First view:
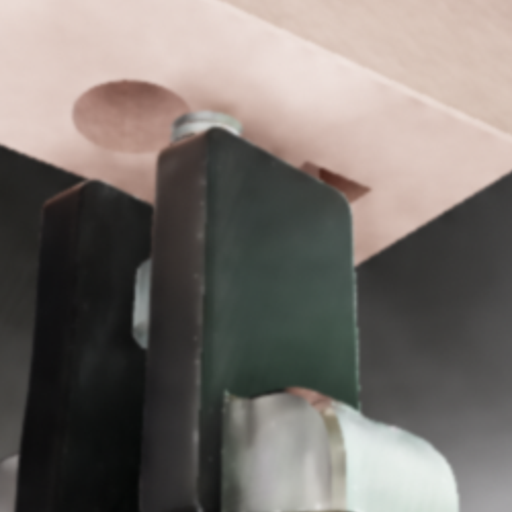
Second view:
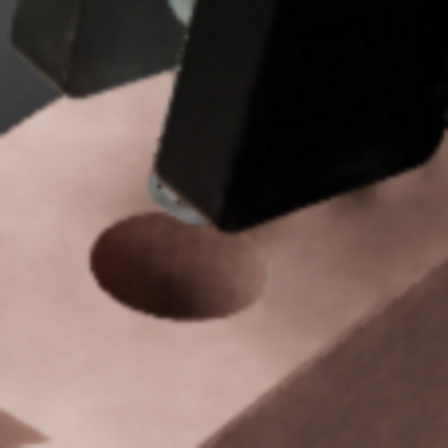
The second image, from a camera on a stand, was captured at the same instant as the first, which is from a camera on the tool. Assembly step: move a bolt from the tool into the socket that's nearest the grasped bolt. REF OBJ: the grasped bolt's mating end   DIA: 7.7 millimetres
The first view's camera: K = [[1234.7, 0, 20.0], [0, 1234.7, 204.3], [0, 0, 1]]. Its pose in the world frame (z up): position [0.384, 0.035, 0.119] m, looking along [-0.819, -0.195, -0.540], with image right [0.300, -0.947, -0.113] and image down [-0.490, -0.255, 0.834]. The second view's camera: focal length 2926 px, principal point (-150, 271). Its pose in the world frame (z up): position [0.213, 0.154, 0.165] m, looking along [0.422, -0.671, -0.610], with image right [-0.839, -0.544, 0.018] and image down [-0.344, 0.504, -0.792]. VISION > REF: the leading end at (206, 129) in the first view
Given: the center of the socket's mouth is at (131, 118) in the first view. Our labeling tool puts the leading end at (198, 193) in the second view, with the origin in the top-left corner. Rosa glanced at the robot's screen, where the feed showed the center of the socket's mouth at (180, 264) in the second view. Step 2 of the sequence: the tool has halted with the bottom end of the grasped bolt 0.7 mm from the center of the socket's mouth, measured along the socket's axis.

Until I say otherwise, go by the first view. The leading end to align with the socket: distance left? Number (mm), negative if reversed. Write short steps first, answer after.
Leading end at (206, 129), socket at (131, 118)
Gap along the axis ≈ 0.7 mm
Pushed straight in, it lands at (206, 124)
Its miss has a component of 75.2 px right
Scale that way ≈ 9.27 px/mm
Offset = 75.2 / 9.27 = 8.1 mm
Answer: 8.1
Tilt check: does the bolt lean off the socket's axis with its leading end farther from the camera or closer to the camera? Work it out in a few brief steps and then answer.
If it were straight, the bolt would be seen about 53° from end-on
It's seen about 60° from end-on
Its tail end leans 60 - 53 = 7° farther from the camera, so its leading end points closer to the camera
Answer: Closer
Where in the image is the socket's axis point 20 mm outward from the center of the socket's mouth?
(119, 277)
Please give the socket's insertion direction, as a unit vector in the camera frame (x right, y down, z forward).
[0.11, -0.83, 0.54]
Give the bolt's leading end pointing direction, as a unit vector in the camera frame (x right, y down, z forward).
[0.11, -0.90, 0.43]
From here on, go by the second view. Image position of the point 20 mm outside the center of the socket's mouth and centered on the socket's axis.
(205, 31)
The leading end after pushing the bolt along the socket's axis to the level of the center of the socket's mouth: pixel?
(197, 200)
